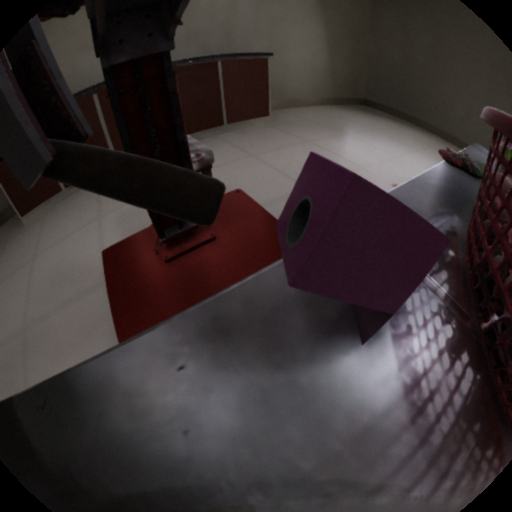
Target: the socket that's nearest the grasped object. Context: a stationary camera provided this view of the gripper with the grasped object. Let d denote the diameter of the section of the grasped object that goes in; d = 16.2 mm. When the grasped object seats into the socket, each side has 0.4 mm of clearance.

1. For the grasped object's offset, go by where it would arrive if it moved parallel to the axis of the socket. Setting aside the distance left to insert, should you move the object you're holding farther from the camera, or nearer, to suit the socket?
Farther

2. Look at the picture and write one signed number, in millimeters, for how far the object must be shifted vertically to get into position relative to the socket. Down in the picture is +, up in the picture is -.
-4 mm
